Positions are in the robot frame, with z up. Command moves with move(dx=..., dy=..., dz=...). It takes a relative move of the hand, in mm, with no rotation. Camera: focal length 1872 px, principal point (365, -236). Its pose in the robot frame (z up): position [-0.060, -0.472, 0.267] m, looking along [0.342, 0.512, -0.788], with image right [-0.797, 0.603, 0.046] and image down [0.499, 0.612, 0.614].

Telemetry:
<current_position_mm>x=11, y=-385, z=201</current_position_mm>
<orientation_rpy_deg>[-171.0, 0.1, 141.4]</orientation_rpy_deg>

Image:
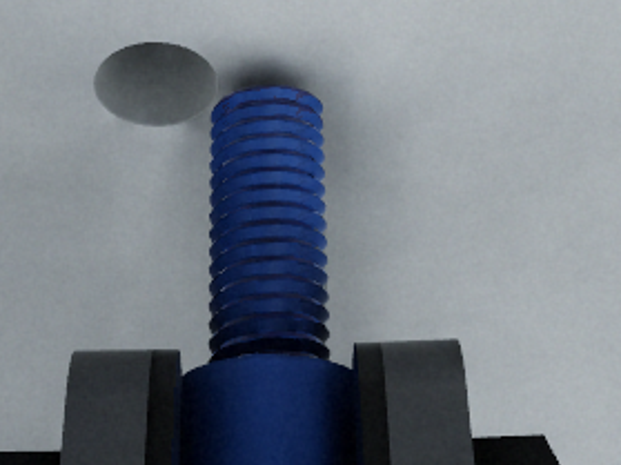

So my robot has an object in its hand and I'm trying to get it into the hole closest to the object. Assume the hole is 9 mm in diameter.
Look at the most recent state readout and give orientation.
[-171.0, 0.1, 141.4]
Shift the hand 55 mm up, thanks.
move(dx=0, dy=0, dz=55)
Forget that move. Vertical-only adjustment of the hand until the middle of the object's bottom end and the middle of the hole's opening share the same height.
move(dx=0, dy=0, dz=-2)
